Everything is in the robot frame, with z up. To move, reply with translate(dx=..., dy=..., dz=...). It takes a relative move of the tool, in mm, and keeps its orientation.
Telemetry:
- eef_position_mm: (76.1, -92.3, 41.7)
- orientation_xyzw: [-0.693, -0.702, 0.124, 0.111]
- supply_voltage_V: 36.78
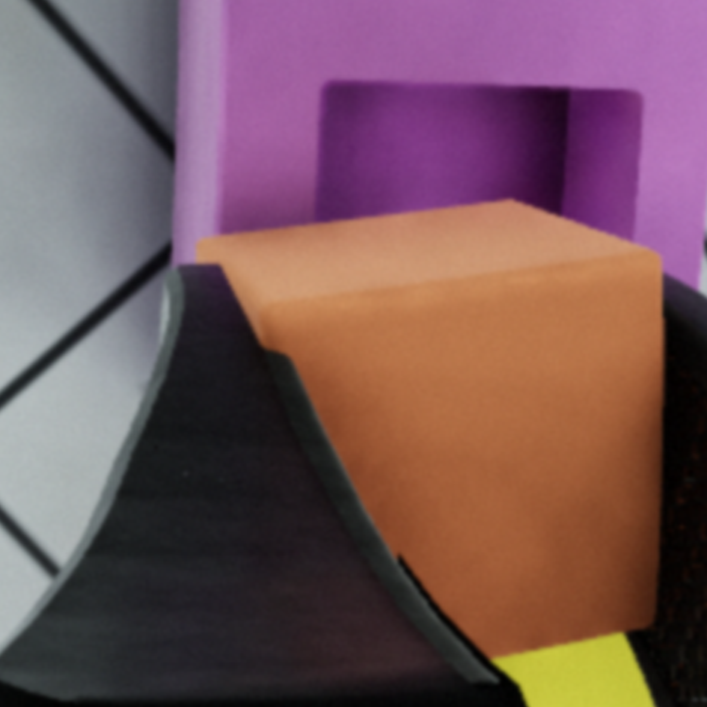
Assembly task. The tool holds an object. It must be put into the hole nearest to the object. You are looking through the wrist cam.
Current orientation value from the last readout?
[-0.693, -0.702, 0.124, 0.111]
